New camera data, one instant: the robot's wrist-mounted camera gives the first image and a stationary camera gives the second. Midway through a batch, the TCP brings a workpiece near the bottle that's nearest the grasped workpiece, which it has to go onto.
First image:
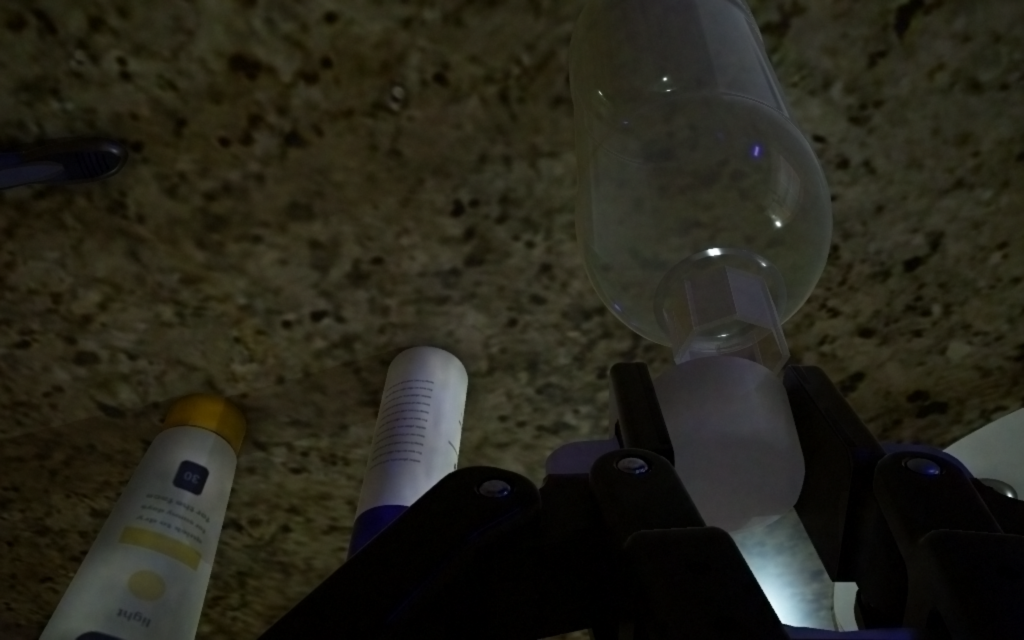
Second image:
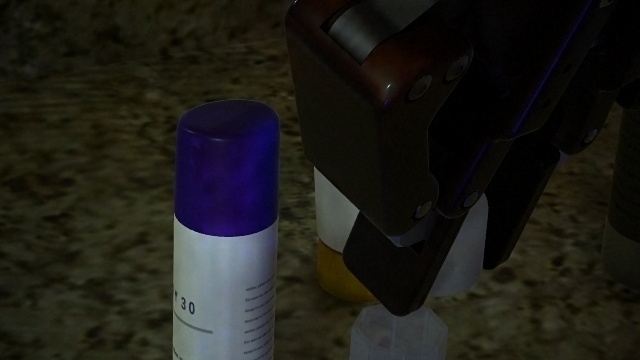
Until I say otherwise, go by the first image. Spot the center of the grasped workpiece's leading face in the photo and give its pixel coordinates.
(711, 411)

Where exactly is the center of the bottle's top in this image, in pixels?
(732, 358)

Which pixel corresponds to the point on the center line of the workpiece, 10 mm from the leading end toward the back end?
(719, 450)

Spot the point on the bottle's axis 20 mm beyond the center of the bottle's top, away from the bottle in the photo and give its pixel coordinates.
(749, 431)

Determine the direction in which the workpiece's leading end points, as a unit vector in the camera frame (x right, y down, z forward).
[0.04, -0.62, 0.78]

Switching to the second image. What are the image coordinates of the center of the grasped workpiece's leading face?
(422, 264)

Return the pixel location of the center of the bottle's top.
(400, 327)

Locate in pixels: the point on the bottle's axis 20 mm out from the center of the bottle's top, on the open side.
(406, 255)

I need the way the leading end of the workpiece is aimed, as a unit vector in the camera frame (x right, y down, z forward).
[-0.06, 0.86, 0.50]

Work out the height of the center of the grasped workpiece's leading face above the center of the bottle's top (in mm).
15 mm

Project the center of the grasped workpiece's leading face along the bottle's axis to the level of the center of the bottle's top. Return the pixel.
(417, 317)

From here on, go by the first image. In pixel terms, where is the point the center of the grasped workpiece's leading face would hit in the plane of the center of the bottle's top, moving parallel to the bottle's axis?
(701, 357)

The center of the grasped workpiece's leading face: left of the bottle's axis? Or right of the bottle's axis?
left

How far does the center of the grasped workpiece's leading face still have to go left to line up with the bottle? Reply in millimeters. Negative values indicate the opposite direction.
-6

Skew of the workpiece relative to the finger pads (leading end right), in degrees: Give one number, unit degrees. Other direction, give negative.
1

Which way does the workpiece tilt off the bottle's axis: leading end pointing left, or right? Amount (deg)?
0°
